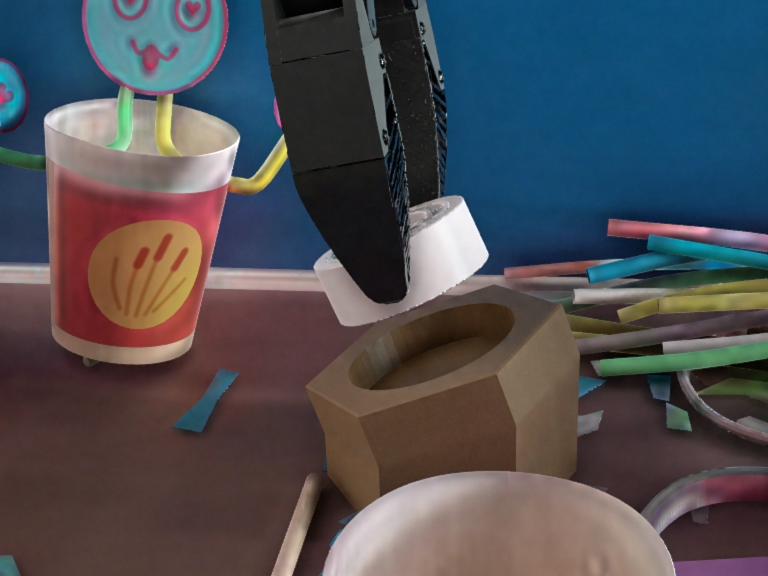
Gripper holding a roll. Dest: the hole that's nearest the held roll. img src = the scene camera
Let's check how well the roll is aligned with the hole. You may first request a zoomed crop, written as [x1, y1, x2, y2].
[230, 120, 600, 490]
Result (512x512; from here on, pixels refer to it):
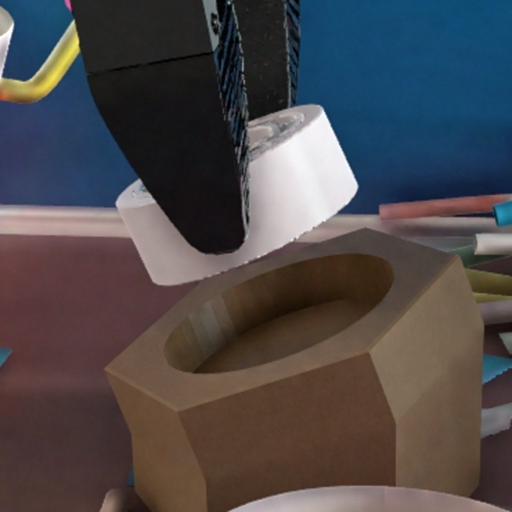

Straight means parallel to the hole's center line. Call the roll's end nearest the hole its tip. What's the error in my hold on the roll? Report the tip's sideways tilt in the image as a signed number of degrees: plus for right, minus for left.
4°

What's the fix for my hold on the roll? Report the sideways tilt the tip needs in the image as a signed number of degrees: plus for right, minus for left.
-4°

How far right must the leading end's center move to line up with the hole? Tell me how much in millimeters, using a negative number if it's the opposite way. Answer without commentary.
-2

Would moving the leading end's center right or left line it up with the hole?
left

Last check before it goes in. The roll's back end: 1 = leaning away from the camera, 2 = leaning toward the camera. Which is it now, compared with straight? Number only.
1

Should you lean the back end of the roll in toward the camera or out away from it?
toward

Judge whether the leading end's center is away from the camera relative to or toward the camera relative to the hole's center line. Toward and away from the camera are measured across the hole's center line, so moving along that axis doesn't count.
toward
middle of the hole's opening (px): (277, 311)
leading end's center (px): (255, 232)
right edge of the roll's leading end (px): (357, 184)
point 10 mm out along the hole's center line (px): (263, 273)
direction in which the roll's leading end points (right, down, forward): [0.42, 0.89, 0.20]
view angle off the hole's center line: 70 deg
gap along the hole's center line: 21 mm
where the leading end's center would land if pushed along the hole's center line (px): (286, 312)
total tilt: 7 deg
